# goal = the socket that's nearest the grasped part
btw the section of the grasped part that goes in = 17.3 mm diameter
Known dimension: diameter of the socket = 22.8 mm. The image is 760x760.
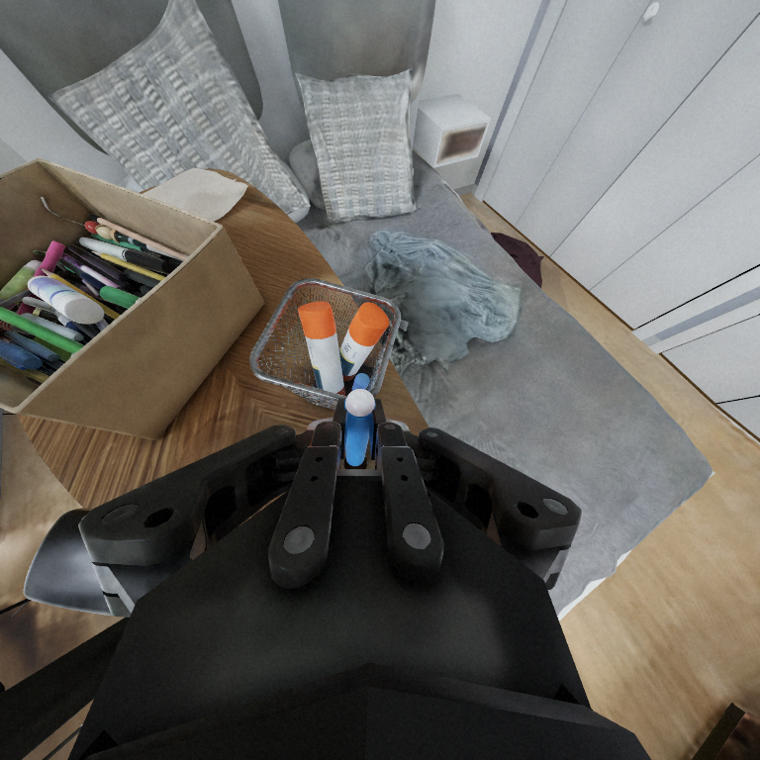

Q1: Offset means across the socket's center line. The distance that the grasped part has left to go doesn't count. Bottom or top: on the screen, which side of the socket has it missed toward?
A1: top
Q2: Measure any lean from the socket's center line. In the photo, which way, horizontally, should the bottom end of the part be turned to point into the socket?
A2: Right
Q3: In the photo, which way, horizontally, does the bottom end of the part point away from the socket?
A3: Left
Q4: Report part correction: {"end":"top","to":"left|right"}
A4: {"end":"top","to":"left"}
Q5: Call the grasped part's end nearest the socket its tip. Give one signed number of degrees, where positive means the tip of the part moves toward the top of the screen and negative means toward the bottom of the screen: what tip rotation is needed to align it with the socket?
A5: 14
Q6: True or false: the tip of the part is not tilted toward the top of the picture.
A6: True
